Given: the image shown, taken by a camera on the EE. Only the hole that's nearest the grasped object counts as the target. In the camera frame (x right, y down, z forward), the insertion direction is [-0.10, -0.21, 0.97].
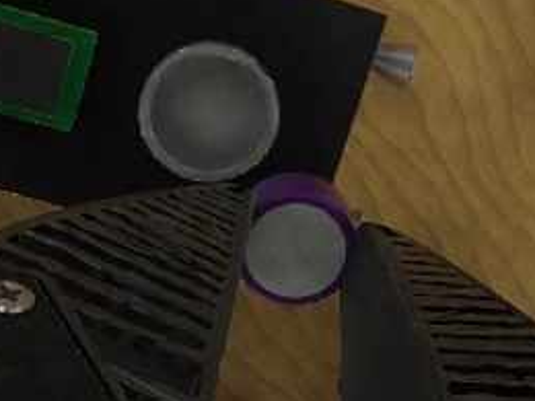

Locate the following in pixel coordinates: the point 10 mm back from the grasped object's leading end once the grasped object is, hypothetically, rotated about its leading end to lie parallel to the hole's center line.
(297, 245)

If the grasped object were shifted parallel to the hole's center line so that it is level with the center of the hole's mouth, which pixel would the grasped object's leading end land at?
(289, 200)

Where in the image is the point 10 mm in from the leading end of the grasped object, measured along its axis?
(295, 251)

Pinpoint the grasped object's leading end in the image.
(293, 226)

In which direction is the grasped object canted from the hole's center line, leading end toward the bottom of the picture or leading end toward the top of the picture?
Up

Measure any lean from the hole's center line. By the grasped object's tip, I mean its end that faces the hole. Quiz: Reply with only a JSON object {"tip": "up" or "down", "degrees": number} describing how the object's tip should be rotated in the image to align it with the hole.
{"tip": "down", "degrees": 5}

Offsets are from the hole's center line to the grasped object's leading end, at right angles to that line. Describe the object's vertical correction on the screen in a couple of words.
Move it up

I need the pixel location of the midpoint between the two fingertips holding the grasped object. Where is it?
(297, 232)

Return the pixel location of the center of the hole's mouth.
(209, 114)

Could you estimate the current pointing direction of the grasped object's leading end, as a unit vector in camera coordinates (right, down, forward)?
[-0.08, -0.29, 0.95]

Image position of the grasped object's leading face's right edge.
(352, 225)

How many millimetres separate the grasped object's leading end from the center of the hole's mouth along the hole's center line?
Unclear from nearly end-on: roughly 7 to 26 mm. A side view would help.

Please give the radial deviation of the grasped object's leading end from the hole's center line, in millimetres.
20 mm
